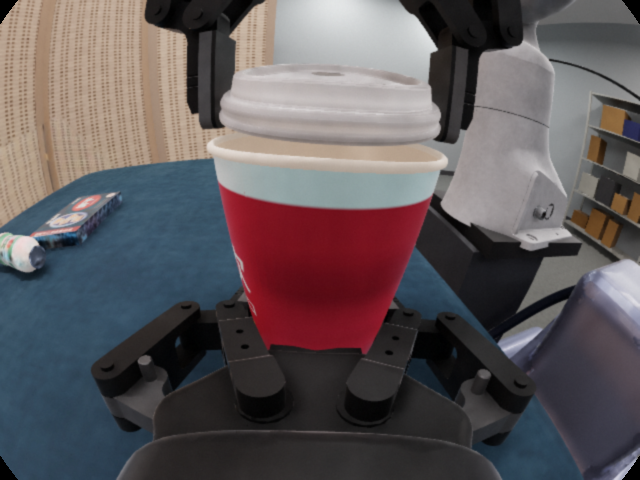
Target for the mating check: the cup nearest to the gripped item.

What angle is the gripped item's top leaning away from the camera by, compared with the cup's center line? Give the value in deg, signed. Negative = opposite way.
-13
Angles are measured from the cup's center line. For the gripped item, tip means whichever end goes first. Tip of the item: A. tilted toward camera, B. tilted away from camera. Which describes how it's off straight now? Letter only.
B
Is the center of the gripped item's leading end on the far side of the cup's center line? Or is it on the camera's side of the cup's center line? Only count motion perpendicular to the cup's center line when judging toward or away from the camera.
Far side
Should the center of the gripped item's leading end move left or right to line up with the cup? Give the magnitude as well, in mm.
Left, 0.3 mm
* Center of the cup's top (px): (328, 137)
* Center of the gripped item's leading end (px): (330, 107)
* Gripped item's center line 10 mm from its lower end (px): (332, 82)
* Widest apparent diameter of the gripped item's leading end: 221 px
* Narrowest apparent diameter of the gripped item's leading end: 54 px
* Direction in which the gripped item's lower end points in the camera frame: [-0.04, 0.75, 0.66]
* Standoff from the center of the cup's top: 10.6 mm
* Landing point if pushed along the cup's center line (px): (329, 133)
